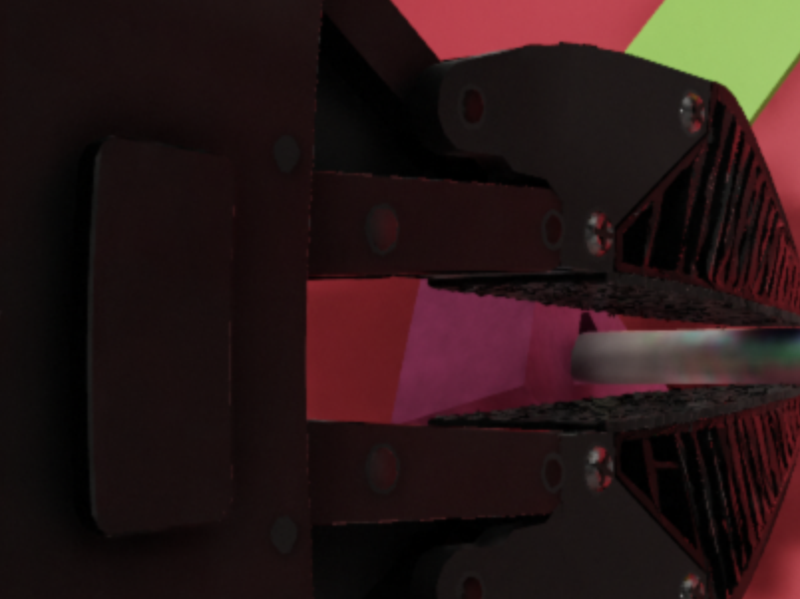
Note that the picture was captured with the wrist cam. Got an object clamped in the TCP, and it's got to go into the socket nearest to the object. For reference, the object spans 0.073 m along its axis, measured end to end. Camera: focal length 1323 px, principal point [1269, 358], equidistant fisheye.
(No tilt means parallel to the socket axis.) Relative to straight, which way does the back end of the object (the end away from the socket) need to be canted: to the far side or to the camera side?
Far side

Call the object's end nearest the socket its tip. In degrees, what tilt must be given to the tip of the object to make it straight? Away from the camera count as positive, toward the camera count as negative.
-12°

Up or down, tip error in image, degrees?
Up 13°

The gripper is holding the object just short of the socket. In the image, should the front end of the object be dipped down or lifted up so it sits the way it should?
down

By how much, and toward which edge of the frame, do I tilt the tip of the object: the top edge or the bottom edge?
13° toward the bottom edge

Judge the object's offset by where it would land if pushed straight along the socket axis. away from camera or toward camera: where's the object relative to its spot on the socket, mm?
toward camera, 9.6 mm

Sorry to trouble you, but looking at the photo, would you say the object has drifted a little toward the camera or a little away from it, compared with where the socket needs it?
toward

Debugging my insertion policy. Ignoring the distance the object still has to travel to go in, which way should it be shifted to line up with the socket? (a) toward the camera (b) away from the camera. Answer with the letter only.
b

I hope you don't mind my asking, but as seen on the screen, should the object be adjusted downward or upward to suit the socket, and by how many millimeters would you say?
Upward, 1.7 mm

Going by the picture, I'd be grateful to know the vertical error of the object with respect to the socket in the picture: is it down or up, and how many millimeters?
Down, 1.7 mm
